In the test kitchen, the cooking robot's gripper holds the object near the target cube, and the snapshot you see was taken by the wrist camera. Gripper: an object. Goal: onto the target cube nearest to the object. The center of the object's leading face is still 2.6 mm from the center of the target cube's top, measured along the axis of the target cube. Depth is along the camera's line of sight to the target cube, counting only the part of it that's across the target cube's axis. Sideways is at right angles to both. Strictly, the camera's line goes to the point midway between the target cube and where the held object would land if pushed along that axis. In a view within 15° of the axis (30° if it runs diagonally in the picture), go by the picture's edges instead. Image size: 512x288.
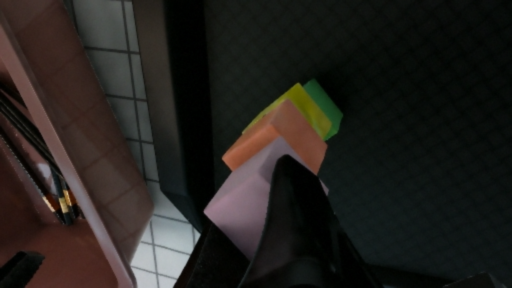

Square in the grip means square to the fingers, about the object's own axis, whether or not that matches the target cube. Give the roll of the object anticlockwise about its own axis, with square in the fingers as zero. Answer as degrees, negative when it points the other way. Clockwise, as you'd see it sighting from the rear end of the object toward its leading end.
0
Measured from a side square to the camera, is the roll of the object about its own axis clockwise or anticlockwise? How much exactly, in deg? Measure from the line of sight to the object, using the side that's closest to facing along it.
clockwise, 25°
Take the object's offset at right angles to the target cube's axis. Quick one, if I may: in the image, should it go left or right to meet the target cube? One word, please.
left
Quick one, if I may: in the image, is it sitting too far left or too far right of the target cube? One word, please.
right
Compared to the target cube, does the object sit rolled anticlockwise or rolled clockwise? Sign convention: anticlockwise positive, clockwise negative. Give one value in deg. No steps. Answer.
1
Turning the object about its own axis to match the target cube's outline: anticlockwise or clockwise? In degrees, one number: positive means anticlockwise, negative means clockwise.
-1
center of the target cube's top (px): (267, 168)
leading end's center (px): (278, 180)
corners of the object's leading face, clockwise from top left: (231, 172), (280, 134), (329, 189), (276, 221)
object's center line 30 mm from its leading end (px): (260, 218)
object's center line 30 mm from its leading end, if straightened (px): (259, 217)
